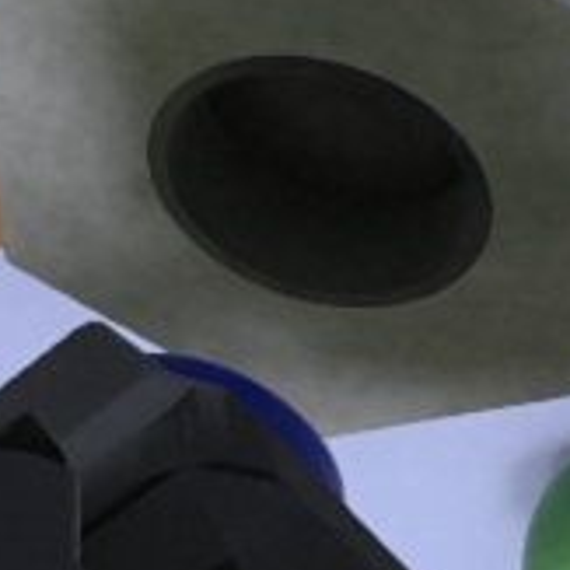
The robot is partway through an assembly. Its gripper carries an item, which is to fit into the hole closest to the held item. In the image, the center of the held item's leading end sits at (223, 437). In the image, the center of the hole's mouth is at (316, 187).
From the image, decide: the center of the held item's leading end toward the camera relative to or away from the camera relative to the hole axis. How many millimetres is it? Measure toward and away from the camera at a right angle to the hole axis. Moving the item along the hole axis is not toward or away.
Away, 7.5 mm

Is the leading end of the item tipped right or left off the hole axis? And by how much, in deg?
Right, 9°

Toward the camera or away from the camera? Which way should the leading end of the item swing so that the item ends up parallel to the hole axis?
Away

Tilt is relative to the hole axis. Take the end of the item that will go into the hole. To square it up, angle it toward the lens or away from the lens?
Away from the lens

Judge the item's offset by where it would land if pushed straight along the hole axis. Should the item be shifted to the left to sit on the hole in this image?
No

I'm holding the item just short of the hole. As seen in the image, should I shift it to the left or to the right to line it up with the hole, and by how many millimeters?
To the right, 0.8 mm

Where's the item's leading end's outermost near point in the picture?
(246, 364)

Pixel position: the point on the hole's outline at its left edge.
(168, 137)

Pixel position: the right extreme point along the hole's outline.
(466, 238)

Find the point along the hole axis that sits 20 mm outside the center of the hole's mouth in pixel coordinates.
(264, 344)

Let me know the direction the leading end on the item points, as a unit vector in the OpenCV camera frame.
[0.45, -0.65, 0.61]

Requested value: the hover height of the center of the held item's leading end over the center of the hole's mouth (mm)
25.7 mm

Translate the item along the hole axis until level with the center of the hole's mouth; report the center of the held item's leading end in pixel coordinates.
(291, 233)
